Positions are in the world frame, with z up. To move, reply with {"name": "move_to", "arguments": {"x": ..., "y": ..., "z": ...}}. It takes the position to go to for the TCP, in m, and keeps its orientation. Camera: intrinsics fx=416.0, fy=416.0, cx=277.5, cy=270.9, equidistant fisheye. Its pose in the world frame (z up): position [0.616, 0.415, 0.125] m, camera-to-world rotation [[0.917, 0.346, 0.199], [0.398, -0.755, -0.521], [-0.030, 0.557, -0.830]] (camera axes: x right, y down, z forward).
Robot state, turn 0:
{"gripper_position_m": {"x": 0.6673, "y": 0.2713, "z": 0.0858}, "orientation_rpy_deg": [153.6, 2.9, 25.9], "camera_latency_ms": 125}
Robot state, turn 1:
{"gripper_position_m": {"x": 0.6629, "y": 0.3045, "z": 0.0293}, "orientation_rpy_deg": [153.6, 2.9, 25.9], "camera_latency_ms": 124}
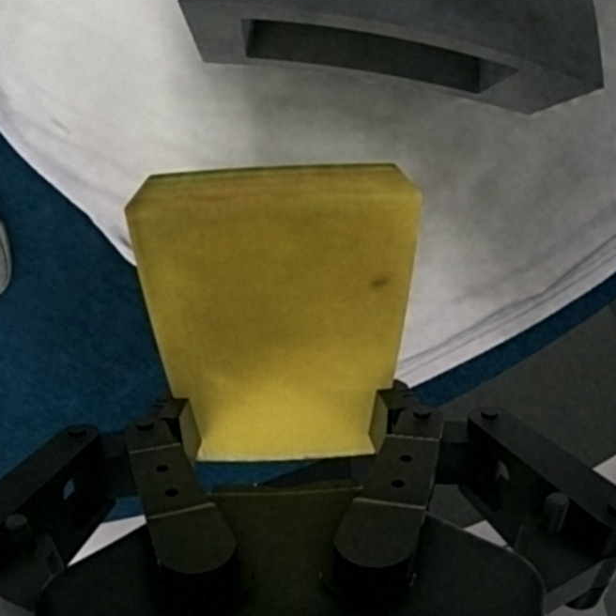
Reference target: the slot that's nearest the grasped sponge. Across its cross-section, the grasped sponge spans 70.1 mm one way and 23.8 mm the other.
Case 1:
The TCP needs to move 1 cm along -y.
{"name": "move_to", "arguments": {"x": 0.6629, "y": 0.2945, "z": 0.0293}}
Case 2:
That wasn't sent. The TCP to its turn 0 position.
{"name": "move_to", "arguments": {"x": 0.6673, "y": 0.2713, "z": 0.0858}}
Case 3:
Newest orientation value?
[153.6, 2.9, 25.9]
